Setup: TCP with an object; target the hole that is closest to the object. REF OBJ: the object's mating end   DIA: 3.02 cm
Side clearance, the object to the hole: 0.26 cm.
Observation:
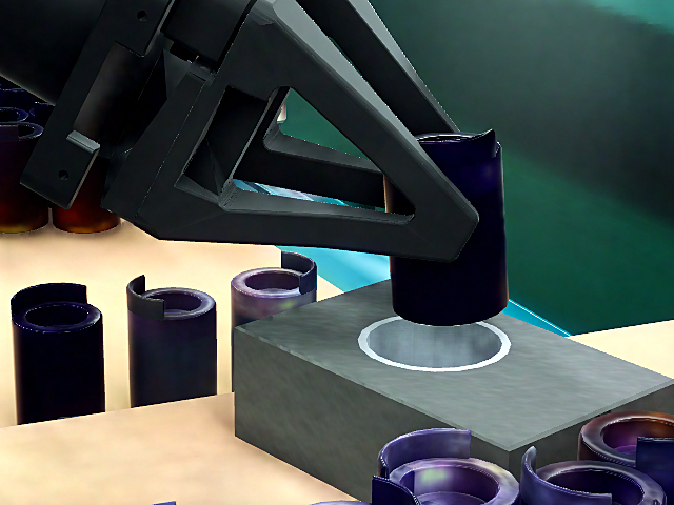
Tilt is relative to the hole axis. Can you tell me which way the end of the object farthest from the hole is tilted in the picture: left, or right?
Left
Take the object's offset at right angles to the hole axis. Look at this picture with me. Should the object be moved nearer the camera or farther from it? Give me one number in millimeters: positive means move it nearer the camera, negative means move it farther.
+1.3 mm
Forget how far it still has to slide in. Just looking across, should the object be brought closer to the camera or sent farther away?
closer
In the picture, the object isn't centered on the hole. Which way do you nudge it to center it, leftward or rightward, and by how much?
Leftward, 3.9 mm
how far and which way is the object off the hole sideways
3.9 mm right
